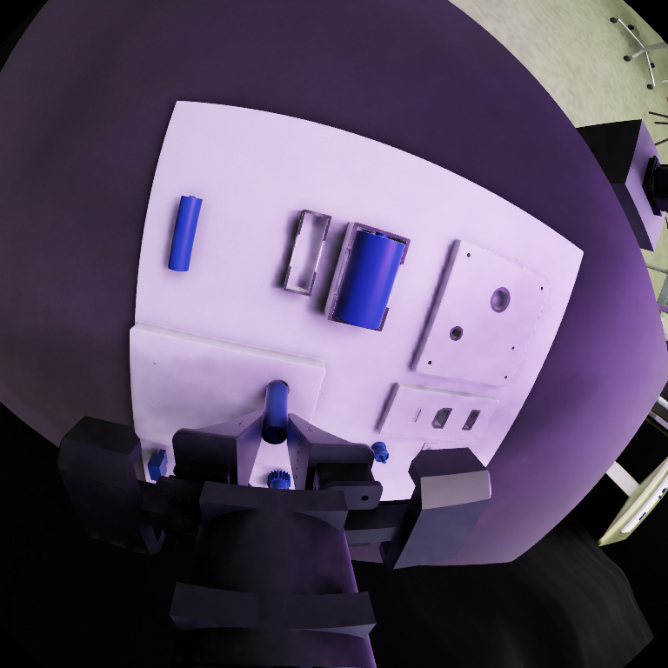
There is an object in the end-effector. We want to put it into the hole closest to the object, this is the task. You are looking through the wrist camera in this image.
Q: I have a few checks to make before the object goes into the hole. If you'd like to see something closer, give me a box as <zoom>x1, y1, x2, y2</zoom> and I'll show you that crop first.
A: <zoom>250, 340, 350, 440</zoom>
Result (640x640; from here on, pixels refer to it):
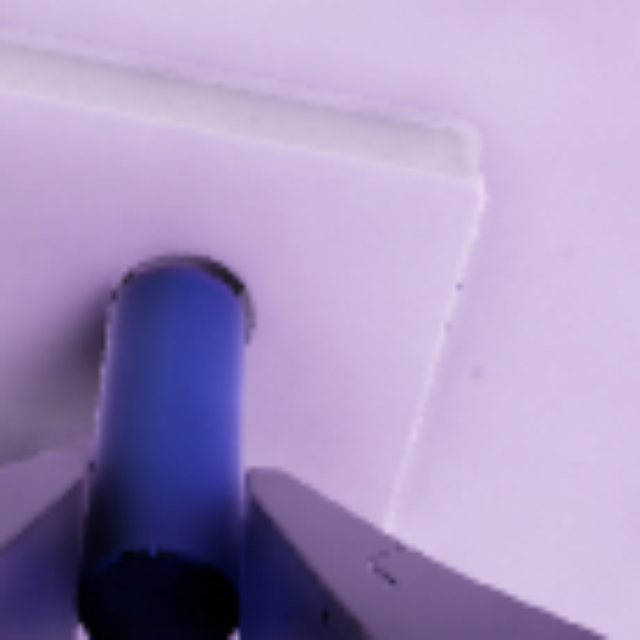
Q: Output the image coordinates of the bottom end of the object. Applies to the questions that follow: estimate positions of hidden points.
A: [177, 320]
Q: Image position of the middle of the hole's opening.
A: [181, 317]
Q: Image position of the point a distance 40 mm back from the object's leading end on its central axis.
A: [162, 551]
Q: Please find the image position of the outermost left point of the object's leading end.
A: [109, 316]
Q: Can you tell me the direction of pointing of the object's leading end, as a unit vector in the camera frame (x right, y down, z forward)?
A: [-0.12, -0.41, 0.90]
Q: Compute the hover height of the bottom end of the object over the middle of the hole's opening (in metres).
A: 0.0017 m
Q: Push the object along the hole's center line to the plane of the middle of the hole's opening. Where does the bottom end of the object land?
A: [178, 313]
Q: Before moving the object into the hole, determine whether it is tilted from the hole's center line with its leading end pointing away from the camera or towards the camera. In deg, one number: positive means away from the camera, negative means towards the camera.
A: -3.5
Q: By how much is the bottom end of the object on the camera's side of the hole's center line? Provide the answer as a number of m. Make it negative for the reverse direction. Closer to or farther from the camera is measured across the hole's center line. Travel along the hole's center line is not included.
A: 0.0006
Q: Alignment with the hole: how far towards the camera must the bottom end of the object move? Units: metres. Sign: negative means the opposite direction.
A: -0.0006
